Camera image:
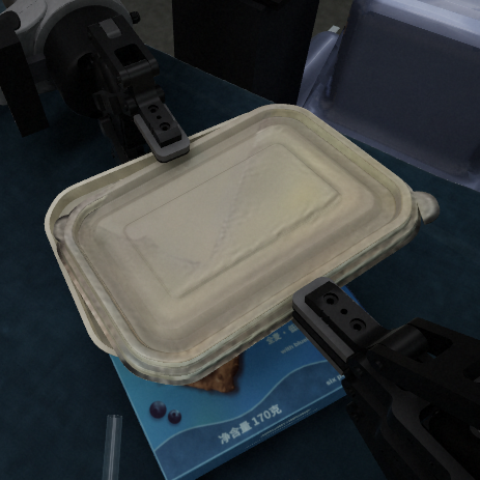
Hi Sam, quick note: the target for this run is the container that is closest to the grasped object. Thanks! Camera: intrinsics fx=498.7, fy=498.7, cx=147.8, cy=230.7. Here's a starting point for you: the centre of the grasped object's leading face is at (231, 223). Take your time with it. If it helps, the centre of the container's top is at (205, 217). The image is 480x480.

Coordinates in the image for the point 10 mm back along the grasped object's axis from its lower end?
(231, 212)
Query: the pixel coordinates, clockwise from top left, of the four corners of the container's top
(31, 201), (277, 99), (401, 236), (107, 380)
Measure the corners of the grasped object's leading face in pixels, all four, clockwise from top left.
(40, 227), (284, 97), (448, 218), (151, 412)
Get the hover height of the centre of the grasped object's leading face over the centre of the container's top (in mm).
8.6
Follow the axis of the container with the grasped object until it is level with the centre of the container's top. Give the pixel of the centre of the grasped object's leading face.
(230, 231)
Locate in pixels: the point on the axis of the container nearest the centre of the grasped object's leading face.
(205, 209)
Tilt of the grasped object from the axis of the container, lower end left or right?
Right
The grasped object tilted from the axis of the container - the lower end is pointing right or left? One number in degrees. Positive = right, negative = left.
+4
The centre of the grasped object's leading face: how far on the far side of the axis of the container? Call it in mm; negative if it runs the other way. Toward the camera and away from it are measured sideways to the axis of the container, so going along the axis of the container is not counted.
-8.3
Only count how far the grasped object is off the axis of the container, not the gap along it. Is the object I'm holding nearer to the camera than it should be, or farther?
It's nearer than it should be.
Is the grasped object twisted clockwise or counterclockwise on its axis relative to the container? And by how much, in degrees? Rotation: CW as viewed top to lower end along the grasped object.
6 degrees counterclockwise
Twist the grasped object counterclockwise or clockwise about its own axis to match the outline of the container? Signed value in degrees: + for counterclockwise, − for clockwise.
-6
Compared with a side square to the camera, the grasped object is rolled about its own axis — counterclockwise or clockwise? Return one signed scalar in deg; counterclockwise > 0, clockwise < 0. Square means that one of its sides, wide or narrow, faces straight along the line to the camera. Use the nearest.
+36
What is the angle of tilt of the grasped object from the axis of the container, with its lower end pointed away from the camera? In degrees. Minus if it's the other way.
-4
